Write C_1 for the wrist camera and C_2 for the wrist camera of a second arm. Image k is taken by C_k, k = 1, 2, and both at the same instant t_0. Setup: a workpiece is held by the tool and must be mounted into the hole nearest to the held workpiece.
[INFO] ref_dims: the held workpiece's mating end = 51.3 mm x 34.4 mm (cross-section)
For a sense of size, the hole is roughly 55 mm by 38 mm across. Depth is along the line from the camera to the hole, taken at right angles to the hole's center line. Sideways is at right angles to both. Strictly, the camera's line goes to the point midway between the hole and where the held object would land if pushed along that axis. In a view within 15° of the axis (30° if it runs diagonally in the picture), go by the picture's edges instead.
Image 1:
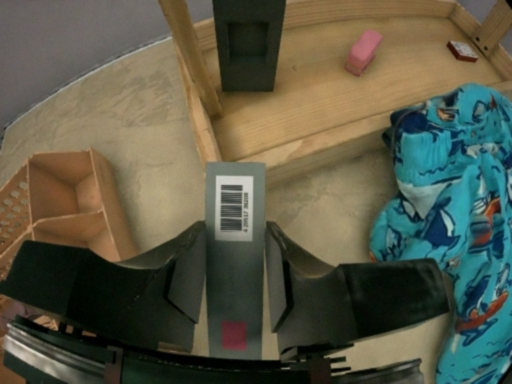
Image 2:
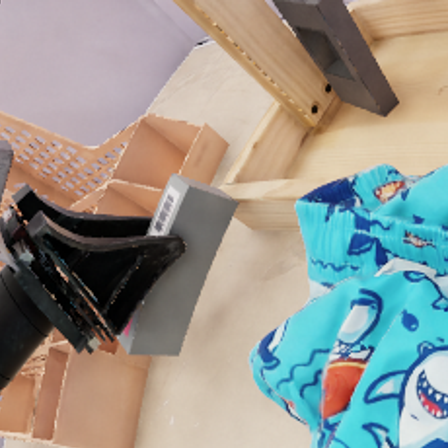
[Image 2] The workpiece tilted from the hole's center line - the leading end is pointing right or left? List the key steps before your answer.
Leading end at [205, 187]
50 mm back along its center line: [176, 250]
If it were straight, that would be at [166, 246]
The difference has a component of 11.2 px right
At about 1.23 px/mm, that's 11.2 / 1.23 = 9.1 mm
Its back end leans asin(9.1 / 50) = 10° that way, so its leading end points left
So: left
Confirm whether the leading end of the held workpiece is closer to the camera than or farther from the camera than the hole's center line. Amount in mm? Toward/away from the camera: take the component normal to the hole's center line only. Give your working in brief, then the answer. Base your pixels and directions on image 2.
Image 2: leading end at [205, 187], hole at [324, 53]
Image 1: leading end at [237, 168], hole at [247, 44]
Let g be the gap along the axis, d the offset away from image 2's camera, and s the offset to the right in image 2
s ≈ -1.5 mm
In image 2 it looks 123.3 mm out along the axis: 0.95 g + 0.32 d = 123.3
In image 1 it looks -5.0 mm across the axis (right is positive): -0.83 d + 0.56 s = -5.0
Solving: g = 128.1 mm, d = 5.0 mm
So: 5.0 mm farther
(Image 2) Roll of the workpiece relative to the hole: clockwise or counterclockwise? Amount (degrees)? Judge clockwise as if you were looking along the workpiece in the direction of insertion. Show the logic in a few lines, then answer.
Across its leading end, its midline runs from [179, 178] to [230, 196]
Matched to the hole, that would run from [179, 178] to [230, 195]
So it's rolled about 0°
So: 0°
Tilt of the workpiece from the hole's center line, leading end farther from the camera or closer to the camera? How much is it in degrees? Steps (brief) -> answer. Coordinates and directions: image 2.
If it were straight, the workpiece would be seen about 88° from end-on
It's seen about 97° from end-on
Its back end leans 97 - 88 = 9° farther from the camera, so its leading end points closer to the camera
So: 9° closer
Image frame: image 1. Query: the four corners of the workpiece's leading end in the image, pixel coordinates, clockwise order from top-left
[206, 161], [265, 162], [261, 174], [217, 173]
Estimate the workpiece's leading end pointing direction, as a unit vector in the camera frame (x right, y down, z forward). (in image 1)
[0.02, -1.00, 0.07]
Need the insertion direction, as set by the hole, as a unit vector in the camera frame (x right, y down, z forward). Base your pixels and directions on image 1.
[-0.01, -0.95, 0.30]
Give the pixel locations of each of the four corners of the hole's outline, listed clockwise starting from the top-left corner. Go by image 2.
[295, 26], [324, 32], [354, 80], [325, 71]
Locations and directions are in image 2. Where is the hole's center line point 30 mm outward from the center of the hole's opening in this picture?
[296, 81]
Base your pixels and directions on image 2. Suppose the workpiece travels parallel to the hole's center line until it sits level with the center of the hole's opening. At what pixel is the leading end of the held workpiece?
[322, 53]
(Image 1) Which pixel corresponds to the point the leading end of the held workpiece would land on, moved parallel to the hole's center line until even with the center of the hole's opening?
[241, 45]
